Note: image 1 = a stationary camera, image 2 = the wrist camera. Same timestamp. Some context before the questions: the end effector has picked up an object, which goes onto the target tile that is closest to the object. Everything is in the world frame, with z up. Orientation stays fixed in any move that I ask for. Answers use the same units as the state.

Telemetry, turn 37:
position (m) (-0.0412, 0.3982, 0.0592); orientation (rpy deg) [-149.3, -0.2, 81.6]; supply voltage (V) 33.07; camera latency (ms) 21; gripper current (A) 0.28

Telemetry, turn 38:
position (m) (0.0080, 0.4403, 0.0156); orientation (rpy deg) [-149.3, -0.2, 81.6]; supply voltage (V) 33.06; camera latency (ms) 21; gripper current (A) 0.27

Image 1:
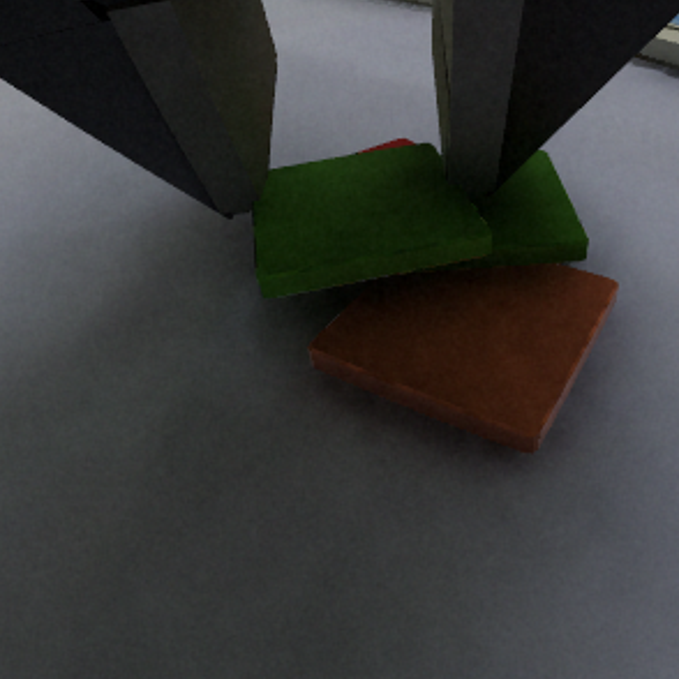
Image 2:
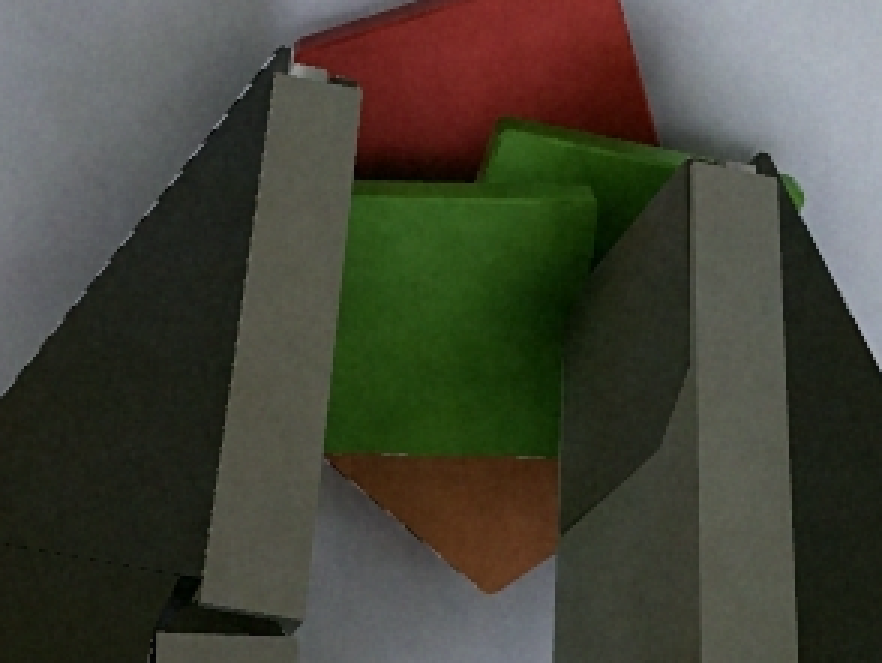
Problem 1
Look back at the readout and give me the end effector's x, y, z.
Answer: (0.0080, 0.4403, 0.0156)

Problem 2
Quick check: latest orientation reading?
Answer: [-149.3, -0.2, 81.6]

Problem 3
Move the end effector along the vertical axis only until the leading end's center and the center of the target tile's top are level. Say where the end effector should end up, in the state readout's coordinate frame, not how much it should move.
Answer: (0.0080, 0.4403, 0.0153)
